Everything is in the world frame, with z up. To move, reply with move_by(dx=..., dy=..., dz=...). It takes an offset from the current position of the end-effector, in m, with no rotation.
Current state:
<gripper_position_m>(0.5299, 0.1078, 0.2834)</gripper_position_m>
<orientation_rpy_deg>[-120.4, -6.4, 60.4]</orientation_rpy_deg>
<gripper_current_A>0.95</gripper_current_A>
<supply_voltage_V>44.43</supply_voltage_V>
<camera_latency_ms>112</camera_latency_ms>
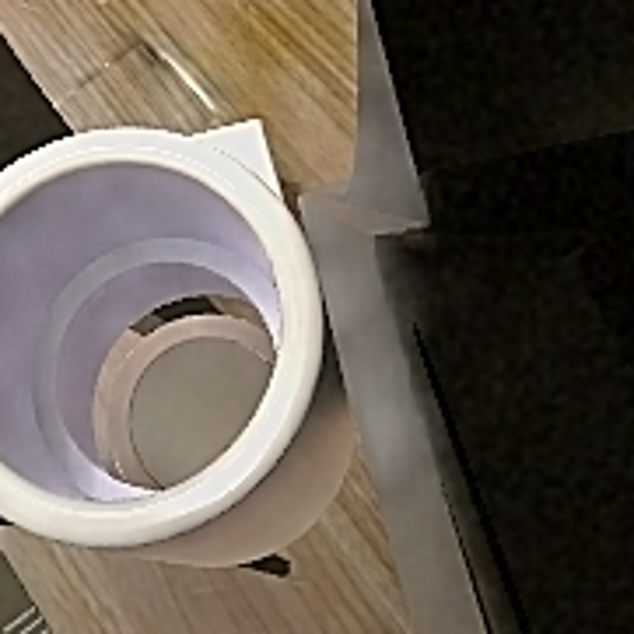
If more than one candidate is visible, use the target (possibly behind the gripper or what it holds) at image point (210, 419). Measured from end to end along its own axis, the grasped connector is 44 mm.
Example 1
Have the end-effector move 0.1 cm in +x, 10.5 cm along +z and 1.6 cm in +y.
move_by(dx=0.0010, dy=0.0160, dz=0.1050)
